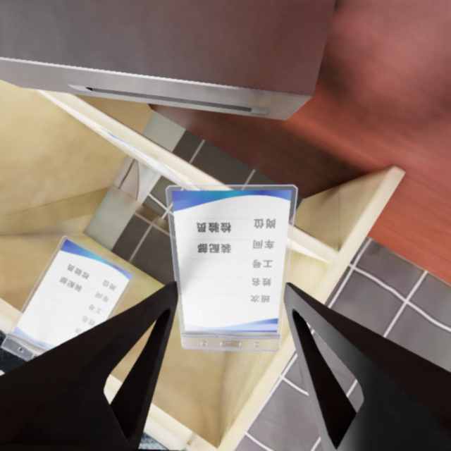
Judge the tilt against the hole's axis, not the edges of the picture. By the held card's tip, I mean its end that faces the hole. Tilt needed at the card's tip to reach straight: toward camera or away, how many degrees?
Toward, 3°
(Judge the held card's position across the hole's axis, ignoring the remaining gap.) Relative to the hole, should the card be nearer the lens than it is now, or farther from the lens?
Farther
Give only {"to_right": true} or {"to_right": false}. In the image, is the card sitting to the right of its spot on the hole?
{"to_right": true}
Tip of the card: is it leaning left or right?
Left.
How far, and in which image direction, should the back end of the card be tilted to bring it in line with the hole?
7° to the left
